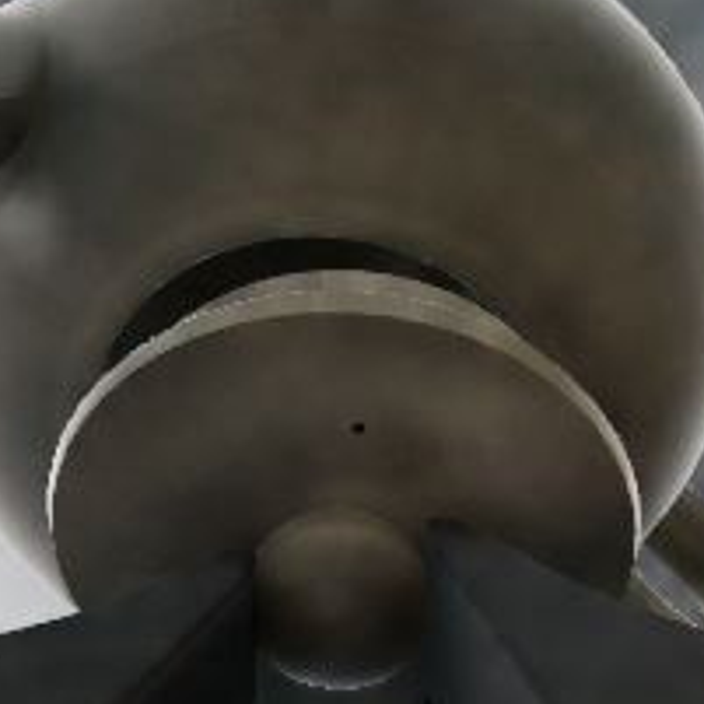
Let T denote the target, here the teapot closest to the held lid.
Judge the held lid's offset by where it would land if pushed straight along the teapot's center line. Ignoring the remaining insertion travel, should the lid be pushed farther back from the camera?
Yes.

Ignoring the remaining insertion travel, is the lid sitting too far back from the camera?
No.

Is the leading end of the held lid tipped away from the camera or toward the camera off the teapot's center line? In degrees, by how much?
toward, 7°

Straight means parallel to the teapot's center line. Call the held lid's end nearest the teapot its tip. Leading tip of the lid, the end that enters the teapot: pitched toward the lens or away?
Toward the lens

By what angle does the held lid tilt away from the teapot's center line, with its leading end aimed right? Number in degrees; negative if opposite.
0

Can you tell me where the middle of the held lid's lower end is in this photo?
[345, 447]

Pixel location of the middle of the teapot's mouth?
[315, 442]

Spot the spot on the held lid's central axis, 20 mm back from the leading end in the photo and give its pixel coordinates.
[336, 645]

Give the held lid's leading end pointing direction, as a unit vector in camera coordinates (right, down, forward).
[0.05, -0.49, 0.87]

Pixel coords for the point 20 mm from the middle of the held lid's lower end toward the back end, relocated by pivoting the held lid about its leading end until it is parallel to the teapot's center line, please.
[339, 619]

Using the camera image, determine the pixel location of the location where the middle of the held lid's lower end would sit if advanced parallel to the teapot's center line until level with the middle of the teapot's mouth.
[347, 389]

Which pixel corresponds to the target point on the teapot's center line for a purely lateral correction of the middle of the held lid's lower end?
[311, 502]
